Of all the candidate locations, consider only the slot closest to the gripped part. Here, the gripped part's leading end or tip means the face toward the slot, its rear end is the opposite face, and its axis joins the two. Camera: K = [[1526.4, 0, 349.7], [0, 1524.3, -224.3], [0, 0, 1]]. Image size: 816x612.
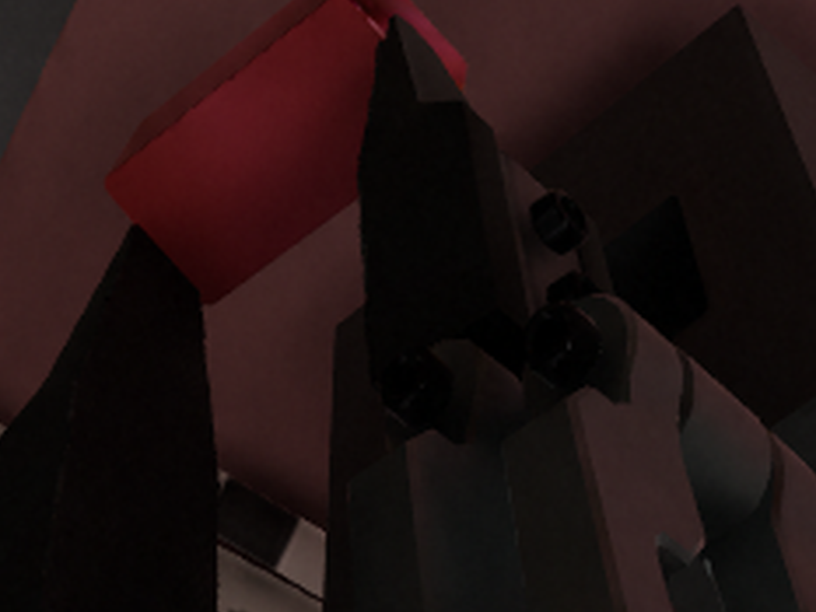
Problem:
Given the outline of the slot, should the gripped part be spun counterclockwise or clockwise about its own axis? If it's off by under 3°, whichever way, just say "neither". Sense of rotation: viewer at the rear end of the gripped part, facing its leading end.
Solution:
neither
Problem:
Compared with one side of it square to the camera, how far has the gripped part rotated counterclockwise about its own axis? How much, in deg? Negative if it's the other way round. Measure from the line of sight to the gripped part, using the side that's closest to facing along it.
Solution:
-27
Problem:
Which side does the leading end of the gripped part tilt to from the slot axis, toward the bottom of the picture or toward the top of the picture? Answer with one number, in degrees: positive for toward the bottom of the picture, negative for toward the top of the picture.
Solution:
9
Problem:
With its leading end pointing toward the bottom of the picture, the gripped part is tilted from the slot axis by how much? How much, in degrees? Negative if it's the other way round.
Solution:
9
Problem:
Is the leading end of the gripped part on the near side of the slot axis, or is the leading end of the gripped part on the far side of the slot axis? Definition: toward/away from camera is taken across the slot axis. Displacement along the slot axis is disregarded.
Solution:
Far side
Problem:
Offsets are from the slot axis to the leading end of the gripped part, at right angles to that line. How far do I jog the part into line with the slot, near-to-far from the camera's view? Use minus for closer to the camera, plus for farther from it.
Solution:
-3 mm
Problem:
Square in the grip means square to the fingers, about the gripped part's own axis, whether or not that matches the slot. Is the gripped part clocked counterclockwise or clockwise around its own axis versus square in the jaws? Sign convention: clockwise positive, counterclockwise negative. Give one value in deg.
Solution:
1
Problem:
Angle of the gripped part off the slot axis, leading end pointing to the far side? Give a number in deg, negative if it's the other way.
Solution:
-9
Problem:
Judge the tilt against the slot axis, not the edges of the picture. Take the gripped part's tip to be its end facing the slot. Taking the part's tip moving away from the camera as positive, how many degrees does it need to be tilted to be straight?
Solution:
9°
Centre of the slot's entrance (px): (553,351)
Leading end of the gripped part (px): (341,189)
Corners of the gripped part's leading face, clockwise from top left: (237,243), (473,65), (462,125), (206,315)
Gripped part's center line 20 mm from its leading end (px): (229,65)
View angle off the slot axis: 57°
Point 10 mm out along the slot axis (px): (497,306)
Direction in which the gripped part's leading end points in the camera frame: [0.66, 0.75, 0.07]
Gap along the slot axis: 34 mm
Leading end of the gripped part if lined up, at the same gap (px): (353,191)
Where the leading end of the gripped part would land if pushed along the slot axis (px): (540,346)
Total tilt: 12°
